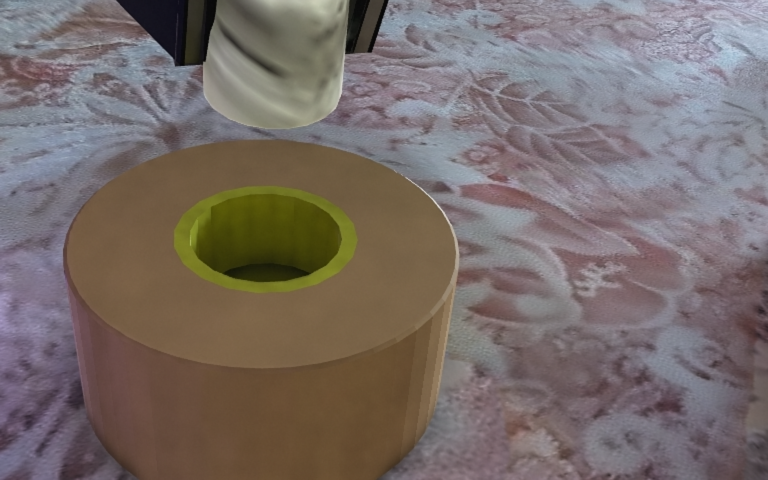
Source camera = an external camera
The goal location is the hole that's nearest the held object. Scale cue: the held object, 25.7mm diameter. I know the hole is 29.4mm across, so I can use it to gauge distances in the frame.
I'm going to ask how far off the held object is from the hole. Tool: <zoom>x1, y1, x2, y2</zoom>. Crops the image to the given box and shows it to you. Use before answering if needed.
<zoom>40, 0, 450, 410</zoom>
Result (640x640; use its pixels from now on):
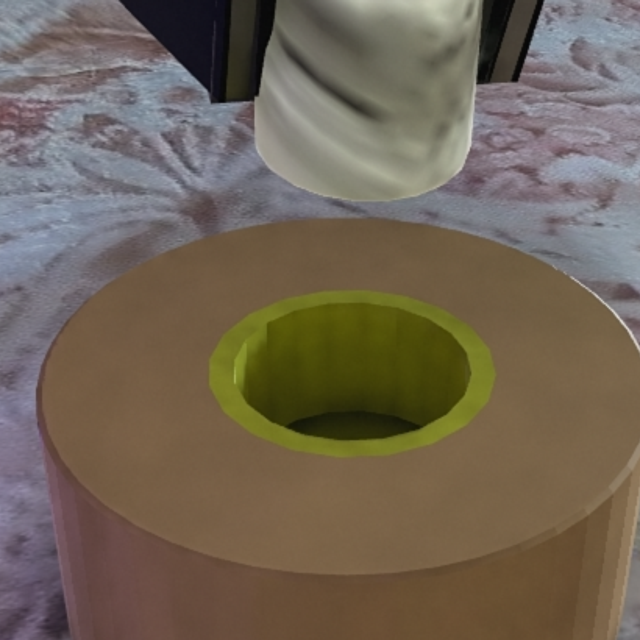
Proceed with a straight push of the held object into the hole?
Not yet. Shift the held object 9.8 mm nearer to the camera. Then slide it straight in.
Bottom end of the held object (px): [362, 152]
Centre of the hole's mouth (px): [353, 367]
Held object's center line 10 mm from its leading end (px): [365, 76]
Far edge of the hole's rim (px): [354, 302]
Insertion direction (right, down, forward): [-0.08, 0.81, 0.58]
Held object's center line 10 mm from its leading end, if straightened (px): [363, 75]
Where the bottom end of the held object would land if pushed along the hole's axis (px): [361, 323]
